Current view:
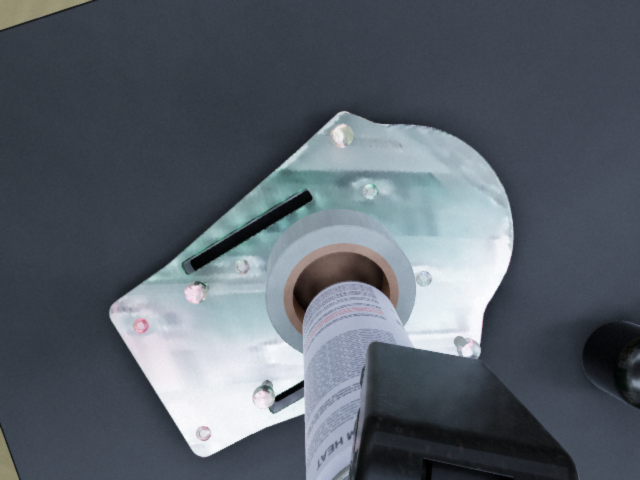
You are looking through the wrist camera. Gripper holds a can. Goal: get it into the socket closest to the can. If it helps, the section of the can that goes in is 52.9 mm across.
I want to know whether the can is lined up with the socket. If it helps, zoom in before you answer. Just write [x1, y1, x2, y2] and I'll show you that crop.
[230, 180, 490, 440]
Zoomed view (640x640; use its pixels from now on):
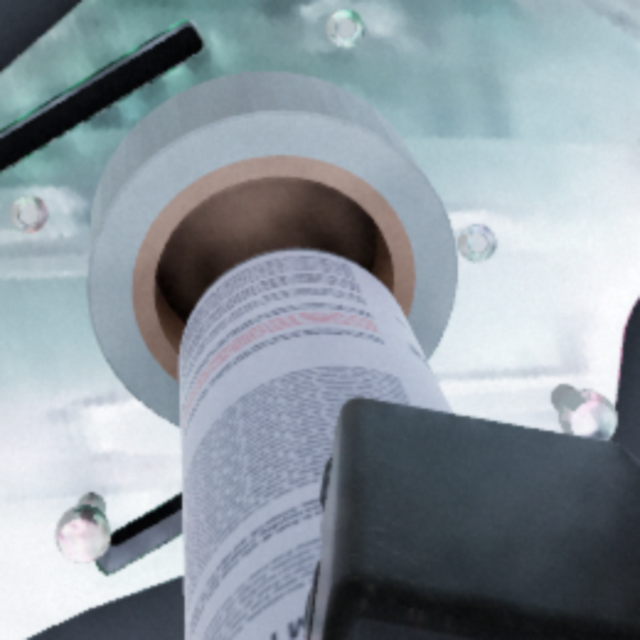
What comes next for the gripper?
Tilt the can's back end 7° away from the camera, pivoting on its leading end. Move the can 15.7 mm toward the camera. Then push it straight in.
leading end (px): (294, 353)
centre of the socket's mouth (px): (274, 288)
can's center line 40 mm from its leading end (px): (314, 436)
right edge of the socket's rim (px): (391, 258)
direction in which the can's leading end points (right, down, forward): [-0.04, -0.24, 0.97]
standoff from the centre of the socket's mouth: 3.4 mm
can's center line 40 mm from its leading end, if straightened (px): (320, 456)
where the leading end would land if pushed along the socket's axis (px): (292, 346)
